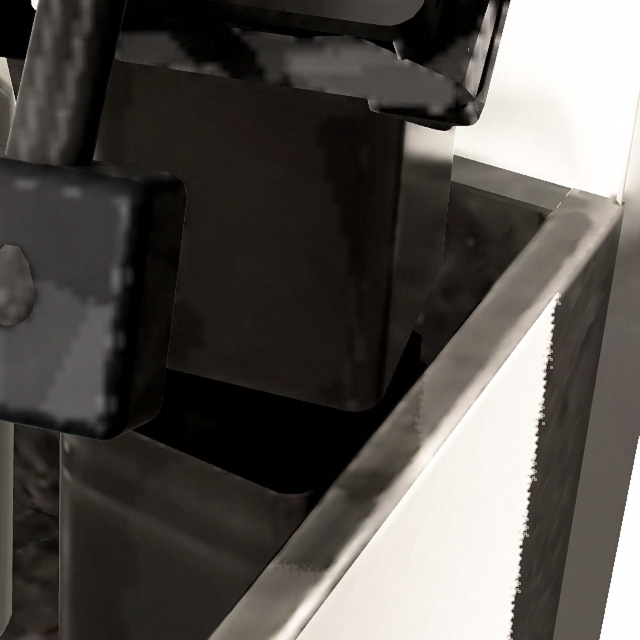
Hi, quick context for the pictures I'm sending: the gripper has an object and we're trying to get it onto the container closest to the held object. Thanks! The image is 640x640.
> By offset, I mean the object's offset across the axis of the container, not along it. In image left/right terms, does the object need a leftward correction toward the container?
Yes
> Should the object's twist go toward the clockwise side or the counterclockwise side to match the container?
clockwise
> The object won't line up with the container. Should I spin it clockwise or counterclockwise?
Spin it 14.5° clockwise.
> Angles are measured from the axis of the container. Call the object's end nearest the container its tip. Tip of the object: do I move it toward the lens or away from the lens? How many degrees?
Toward the lens, 6.6°
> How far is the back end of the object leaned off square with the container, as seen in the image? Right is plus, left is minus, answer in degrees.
-1.6°
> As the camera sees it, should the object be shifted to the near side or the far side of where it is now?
the near side
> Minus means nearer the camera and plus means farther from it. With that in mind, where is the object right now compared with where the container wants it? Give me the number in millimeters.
+14 mm
